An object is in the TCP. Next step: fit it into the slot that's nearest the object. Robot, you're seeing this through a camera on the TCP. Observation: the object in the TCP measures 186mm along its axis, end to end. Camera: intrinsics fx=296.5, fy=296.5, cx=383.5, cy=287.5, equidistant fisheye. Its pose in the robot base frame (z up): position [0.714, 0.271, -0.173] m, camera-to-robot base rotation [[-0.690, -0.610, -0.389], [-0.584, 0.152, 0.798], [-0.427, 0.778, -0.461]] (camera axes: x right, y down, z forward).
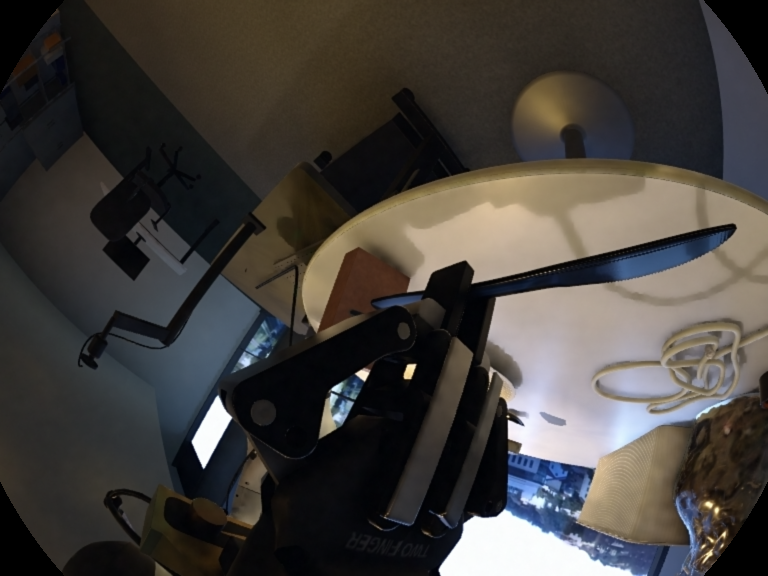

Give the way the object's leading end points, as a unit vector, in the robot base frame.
[0.01, 1.00, 0.00]

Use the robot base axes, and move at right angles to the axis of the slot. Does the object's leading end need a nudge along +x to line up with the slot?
No

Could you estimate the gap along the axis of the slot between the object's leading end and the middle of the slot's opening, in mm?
22.5

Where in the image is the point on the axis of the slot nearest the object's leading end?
(381, 315)

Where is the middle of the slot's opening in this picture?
(363, 318)

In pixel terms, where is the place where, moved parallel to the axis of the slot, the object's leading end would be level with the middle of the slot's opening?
(358, 311)

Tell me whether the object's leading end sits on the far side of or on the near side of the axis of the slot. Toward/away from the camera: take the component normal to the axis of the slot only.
Near side

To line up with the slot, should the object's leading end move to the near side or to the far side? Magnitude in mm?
2.8 mm to the far side

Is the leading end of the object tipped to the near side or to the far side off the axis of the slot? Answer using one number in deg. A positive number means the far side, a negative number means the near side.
0

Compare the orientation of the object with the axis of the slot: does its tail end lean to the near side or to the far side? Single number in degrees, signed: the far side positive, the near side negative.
0

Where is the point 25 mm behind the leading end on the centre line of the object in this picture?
(401, 304)

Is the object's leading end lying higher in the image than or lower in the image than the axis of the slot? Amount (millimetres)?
5.4 mm higher

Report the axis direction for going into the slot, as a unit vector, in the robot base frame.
[0.00, 1.00, 0.00]

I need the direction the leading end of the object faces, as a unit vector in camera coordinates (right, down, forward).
[-0.59, 0.15, 0.79]

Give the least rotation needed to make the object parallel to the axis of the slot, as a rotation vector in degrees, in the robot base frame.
[0, 0, 1]
